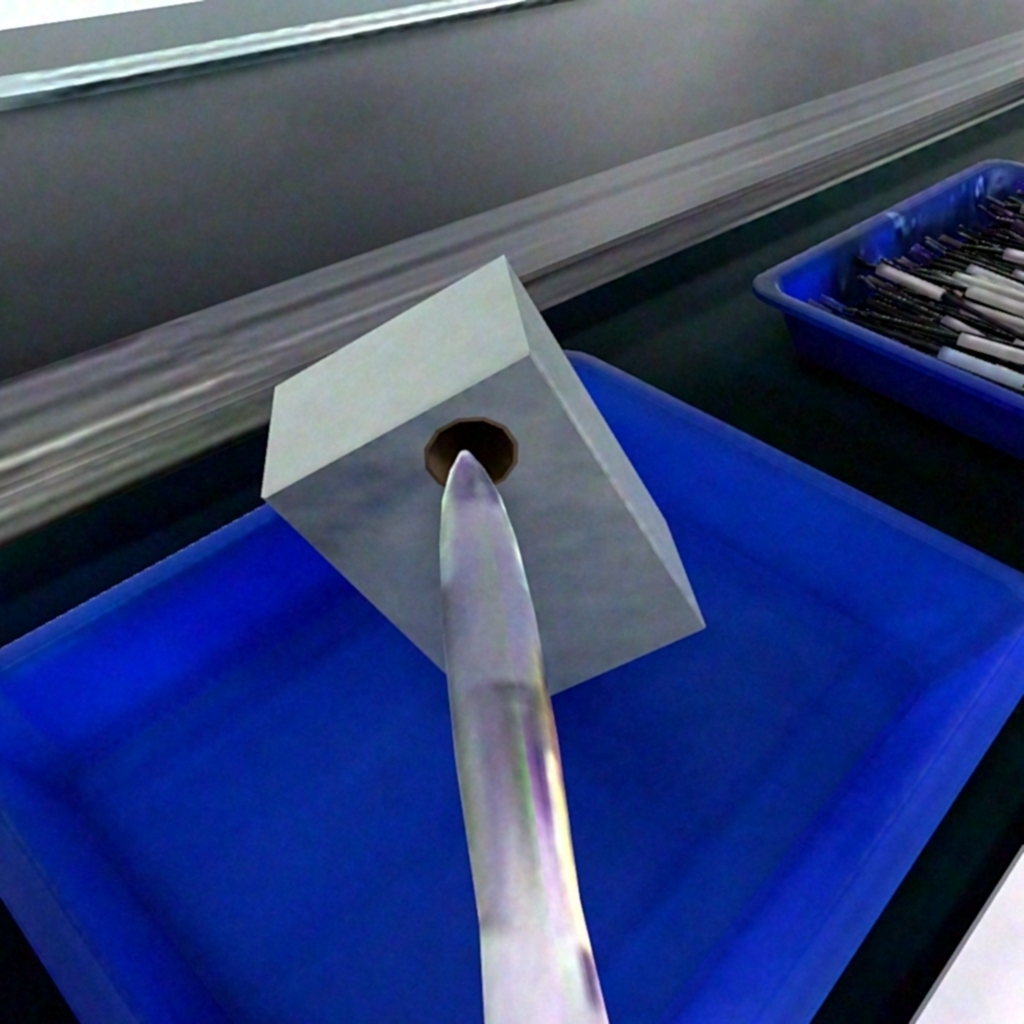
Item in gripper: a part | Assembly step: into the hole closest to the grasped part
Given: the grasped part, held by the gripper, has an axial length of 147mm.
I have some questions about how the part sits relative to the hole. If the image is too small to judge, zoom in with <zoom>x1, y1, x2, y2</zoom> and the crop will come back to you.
<zoom>290, 320, 610, 640</zoom>
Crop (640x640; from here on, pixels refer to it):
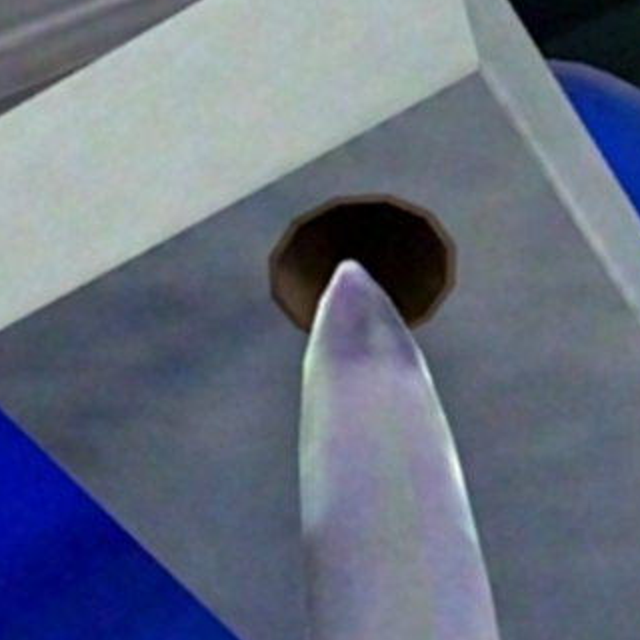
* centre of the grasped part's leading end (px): (349, 269)
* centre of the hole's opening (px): (363, 271)
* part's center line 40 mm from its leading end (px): (392, 575)
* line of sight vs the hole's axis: 38°
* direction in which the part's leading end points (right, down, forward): [-0.12, -0.64, 0.76]
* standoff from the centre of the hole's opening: 3.1 mm
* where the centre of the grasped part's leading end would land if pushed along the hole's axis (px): (346, 249)
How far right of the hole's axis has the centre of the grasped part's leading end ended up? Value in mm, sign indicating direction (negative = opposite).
-1.3
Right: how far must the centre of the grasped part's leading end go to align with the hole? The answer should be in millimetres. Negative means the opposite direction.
1.3
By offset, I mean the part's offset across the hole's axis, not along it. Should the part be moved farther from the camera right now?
Yes
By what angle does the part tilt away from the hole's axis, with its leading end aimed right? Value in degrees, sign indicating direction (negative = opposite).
0
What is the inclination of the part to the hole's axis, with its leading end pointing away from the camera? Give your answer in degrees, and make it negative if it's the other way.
1
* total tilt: 1°
